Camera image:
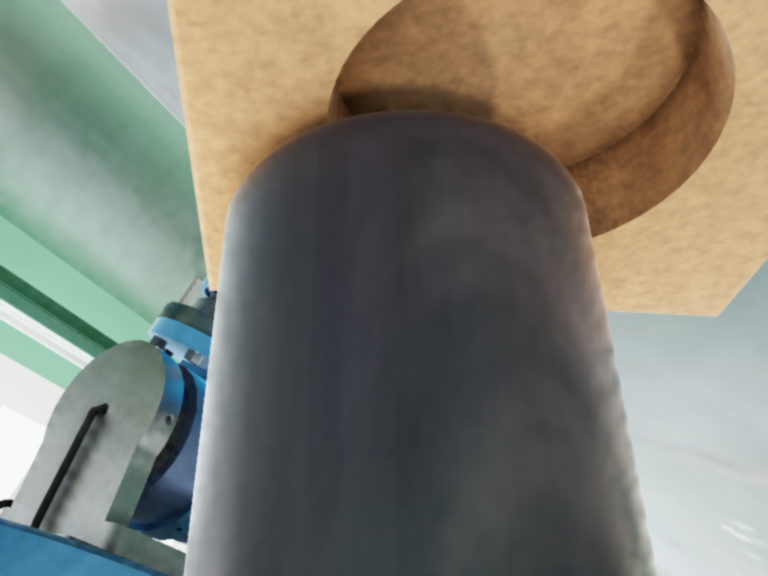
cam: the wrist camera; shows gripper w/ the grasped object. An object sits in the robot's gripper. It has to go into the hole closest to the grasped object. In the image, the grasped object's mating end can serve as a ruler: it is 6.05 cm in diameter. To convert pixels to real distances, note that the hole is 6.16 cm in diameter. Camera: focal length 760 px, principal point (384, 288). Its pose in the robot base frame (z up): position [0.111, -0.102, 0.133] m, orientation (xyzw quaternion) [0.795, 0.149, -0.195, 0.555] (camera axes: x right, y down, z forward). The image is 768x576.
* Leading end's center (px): (404, 221)
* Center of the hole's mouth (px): (524, 134)
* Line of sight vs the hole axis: 44.8 degrees
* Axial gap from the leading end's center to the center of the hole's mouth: 2.7 mm
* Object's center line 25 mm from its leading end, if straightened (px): (408, 346)
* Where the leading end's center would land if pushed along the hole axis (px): (404, 209)
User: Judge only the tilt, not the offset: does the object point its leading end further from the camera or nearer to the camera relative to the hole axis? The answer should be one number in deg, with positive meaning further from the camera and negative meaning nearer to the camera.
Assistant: -5.1
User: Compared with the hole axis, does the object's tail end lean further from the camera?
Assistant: Yes
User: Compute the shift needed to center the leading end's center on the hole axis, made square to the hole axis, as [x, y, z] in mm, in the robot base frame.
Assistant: [13.6, 17.5, -12.8]
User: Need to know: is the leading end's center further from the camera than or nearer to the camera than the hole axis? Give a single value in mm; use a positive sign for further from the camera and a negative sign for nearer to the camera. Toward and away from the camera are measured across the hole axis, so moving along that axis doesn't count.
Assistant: 15.0
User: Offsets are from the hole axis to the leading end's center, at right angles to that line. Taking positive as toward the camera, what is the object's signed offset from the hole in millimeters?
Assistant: -15.0 mm
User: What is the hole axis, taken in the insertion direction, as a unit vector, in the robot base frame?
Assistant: [-0.46, -0.26, -0.85]
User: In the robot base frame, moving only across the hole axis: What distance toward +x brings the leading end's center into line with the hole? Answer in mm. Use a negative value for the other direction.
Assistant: 13.6
